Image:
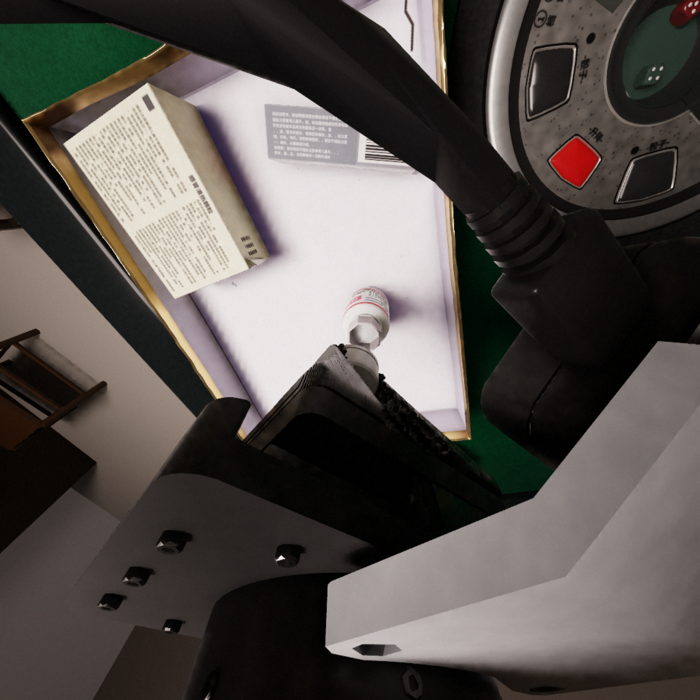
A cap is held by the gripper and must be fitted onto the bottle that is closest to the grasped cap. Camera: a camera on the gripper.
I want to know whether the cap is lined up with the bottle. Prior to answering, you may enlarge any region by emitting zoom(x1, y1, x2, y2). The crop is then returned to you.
zoom(290, 270, 420, 400)
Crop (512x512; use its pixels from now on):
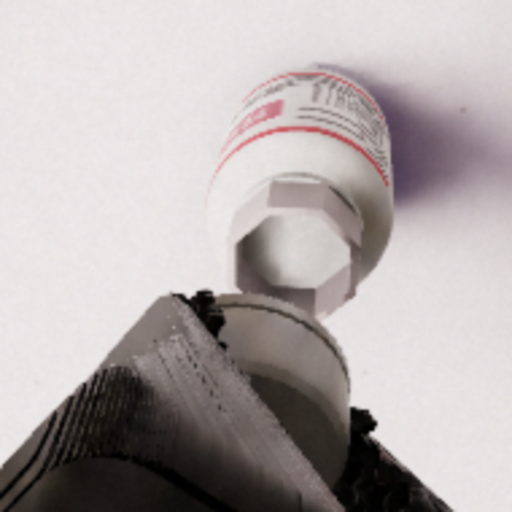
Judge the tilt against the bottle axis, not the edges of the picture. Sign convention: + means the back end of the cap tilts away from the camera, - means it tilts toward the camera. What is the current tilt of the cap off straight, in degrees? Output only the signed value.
+4.8
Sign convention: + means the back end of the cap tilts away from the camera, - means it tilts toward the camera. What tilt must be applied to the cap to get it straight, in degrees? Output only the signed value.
-4.8
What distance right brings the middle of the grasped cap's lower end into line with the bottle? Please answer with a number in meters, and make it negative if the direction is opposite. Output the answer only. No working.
0.005
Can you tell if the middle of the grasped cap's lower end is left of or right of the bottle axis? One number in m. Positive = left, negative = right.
0.005
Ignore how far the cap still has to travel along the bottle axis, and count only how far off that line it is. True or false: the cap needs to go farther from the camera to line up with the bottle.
True
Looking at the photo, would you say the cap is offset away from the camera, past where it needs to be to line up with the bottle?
No
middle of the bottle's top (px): (292, 267)
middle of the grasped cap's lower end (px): (243, 378)
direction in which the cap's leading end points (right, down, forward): [0.08, -0.58, 0.81]
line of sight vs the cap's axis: 39.6°
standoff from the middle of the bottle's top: 0.038 m
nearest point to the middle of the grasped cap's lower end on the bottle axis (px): (276, 394)
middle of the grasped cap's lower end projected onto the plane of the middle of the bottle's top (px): (265, 254)
